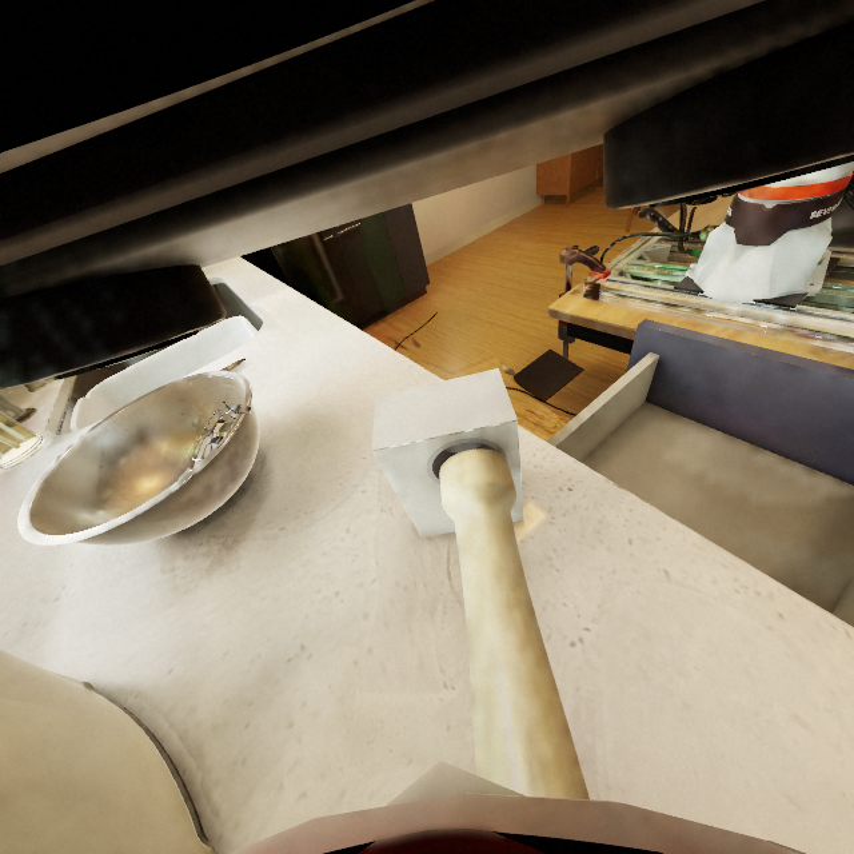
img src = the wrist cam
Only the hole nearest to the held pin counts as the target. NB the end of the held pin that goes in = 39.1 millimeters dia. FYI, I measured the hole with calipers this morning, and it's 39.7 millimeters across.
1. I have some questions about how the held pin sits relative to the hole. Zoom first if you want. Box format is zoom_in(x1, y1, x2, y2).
zoom_in(100, 230, 590, 720)
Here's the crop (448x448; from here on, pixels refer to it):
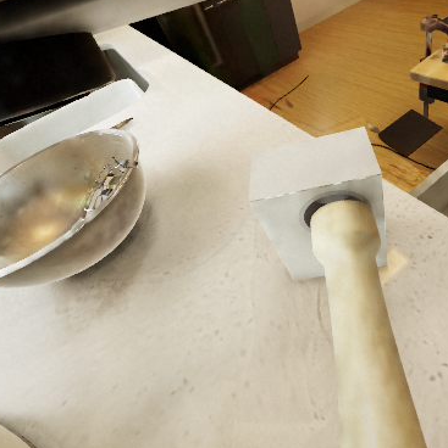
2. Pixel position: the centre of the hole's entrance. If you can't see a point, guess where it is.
x=335, y=215
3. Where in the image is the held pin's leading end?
x=341, y=217
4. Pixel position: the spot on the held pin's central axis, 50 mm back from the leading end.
x=356, y=299
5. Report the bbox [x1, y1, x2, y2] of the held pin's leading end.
[311, 198, 372, 232]
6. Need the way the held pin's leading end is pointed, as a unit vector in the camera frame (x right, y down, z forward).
[-0.06, -0.76, 0.65]
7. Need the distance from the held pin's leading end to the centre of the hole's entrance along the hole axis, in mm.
3.7 mm
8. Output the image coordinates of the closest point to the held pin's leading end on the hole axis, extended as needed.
x=336, y=220
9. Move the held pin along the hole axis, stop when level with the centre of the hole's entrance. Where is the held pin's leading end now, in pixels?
x=340, y=212
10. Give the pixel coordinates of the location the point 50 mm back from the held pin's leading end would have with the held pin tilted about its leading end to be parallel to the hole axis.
x=357, y=296
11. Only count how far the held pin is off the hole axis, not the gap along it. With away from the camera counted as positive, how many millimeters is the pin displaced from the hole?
-2.1 mm
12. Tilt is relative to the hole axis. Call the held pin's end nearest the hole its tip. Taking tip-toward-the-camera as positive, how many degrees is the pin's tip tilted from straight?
4 degrees
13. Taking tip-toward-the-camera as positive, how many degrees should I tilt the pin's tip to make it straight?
-4 degrees
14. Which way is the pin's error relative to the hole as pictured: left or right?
Right
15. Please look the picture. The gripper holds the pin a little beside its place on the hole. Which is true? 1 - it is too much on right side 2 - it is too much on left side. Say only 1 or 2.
1
